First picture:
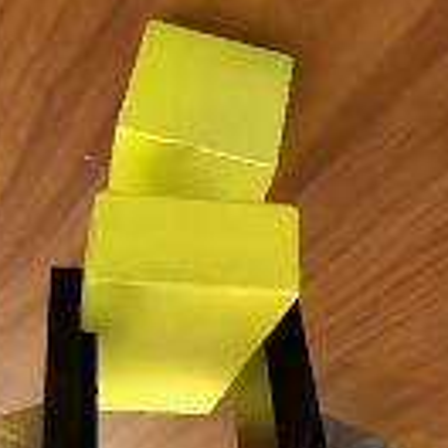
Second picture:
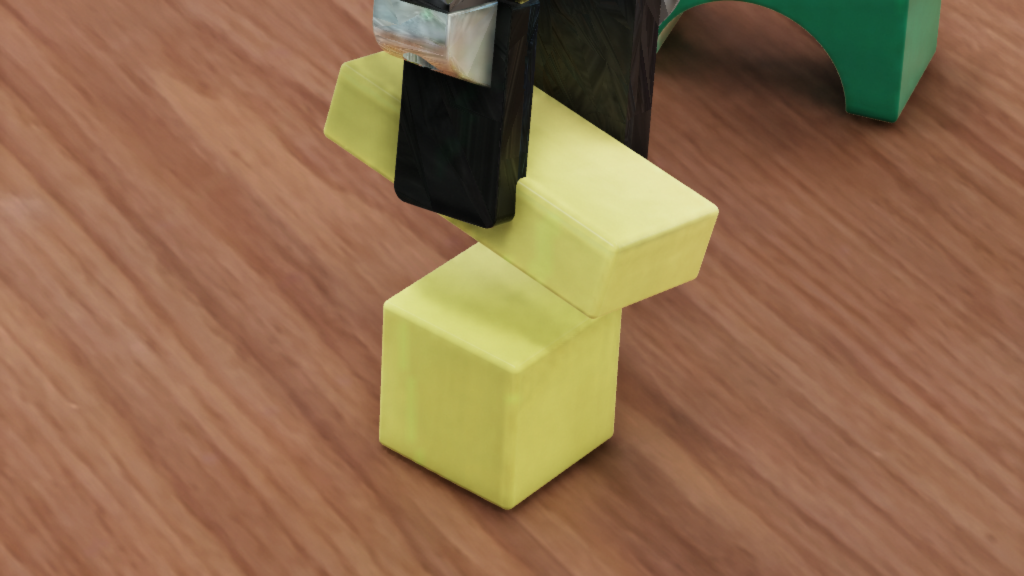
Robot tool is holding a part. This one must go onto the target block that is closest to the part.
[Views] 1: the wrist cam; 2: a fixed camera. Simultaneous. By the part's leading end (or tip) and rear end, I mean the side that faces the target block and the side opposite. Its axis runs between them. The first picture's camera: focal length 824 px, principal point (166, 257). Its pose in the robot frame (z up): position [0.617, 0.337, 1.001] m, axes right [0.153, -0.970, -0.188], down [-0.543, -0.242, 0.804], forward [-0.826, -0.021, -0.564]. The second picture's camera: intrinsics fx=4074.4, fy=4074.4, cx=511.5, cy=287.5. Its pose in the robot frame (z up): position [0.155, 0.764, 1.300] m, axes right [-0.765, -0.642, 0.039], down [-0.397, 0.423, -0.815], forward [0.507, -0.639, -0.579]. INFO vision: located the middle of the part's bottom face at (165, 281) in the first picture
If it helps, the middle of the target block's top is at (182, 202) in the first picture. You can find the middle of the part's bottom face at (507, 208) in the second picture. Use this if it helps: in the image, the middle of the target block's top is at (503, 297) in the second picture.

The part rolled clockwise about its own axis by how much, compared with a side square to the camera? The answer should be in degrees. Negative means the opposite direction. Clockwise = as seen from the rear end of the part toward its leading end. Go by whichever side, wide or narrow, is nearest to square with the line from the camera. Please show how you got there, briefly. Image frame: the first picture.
Across its leading end, its midline runs from (81, 276) to (247, 286)
Square to the camera, that would run from (81, 282) to (249, 281)
So it's rolled about 9° clockwise
Final answer: +9

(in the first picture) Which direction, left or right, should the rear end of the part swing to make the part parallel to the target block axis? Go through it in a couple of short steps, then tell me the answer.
Leading end at (165, 281)
10 mm back along its center line: (165, 336)
If it were straight, that would be at (154, 331)
The difference has a component of 12.7 px right
At about 6.05 px/mm, that's 12.7 / 6.05 = 2.1 mm
Its rear end leans asin(2.1 / 10) = 12° that way, so its leading end points left
Final answer: left

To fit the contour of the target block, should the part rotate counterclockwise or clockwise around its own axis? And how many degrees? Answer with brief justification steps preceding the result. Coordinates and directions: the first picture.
Across its leading end, its midline runs from (81, 276) to (247, 286)
Matched to the target block, that would run from (81, 277) to (247, 286)
So it's rolled about 1° clockwise
Final answer: 1° counterclockwise

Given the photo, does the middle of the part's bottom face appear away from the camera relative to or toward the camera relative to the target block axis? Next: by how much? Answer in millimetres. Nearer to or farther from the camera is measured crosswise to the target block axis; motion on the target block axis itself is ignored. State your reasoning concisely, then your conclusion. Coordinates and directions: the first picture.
The first picture: leading end at (165, 281), target block at (182, 202)
The second picture: leading end at (507, 208), target block at (503, 297)
Let g be the gap along the axis, d the offset away from the first picture's camera, and s the offset to the right in the first picture
s ≈ 0.2 mm
In the first picture it looks 14.0 mm out along the axis: 0.78 g + 0.62 d = 14.0
In the second picture it looks 14.7 mm out along the axis: 0.81 g - 0.35 d + 0.47 s = 14.7
Solving: g = 18.0 mm, d = -0.1 mm
Final answer: 0.1 mm toward

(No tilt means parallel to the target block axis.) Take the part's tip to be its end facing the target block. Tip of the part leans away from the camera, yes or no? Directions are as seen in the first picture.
No
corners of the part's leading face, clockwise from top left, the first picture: (95, 186), (299, 201), (211, 345), (71, 338)
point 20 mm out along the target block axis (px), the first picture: (162, 292)
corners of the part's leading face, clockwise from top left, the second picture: (318, 135), (429, 100), (698, 281), (591, 323)
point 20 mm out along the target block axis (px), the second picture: (508, 198)
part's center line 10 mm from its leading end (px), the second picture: (524, 156)
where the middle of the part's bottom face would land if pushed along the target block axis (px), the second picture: (503, 297)
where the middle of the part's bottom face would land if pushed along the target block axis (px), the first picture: (183, 201)
